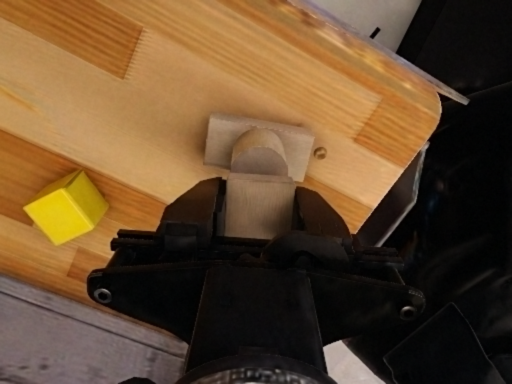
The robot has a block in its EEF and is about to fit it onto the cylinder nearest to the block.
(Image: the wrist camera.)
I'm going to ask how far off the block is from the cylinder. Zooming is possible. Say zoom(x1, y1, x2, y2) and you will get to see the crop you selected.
zoom(190, 120, 350, 280)
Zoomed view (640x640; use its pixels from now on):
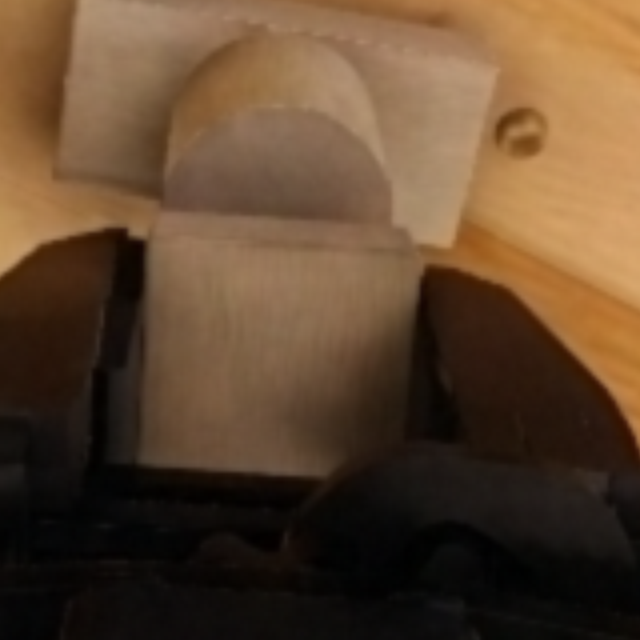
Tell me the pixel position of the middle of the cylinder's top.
[276, 214]
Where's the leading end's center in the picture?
[273, 345]
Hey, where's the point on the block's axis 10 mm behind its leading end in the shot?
[274, 367]
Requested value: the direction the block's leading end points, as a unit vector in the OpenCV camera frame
[-0.01, -0.21, 0.98]
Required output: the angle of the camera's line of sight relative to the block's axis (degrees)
14 deg
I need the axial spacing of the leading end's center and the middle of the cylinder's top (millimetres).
18.1 mm
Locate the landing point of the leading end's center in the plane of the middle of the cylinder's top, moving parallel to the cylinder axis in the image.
[271, 278]
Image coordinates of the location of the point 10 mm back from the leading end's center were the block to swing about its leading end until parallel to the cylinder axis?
[274, 387]
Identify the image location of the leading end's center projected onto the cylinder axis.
[279, 276]
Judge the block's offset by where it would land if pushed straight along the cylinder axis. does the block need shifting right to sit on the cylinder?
yes
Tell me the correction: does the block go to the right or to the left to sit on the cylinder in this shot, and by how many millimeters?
To the right, 0.9 millimeters
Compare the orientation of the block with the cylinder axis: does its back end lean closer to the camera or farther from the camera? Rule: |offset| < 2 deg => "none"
Closer
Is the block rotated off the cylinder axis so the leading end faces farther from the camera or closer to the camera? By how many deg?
Farther, 14 deg
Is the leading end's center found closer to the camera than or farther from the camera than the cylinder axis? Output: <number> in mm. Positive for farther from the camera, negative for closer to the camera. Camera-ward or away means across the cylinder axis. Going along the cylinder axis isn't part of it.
8.9
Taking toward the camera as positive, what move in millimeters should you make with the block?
8.9 mm
